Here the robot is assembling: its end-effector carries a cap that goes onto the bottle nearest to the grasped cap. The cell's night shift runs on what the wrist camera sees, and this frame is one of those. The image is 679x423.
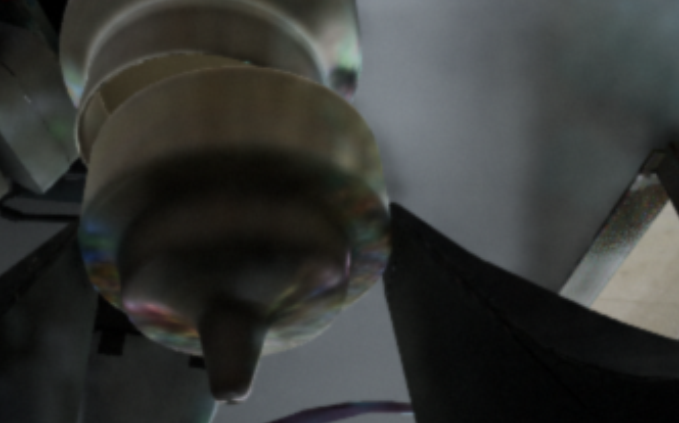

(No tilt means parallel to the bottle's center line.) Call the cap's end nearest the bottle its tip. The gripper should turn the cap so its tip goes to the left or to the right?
So the tip goes to the right.
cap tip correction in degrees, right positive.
3
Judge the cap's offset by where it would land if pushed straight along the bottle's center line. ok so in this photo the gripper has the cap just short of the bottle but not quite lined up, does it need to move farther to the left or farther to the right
farther to the left
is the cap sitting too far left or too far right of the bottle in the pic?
too far right
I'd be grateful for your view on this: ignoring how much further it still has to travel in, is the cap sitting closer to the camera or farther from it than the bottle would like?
farther
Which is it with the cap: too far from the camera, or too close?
Too far from the camera, 1.6 mm.
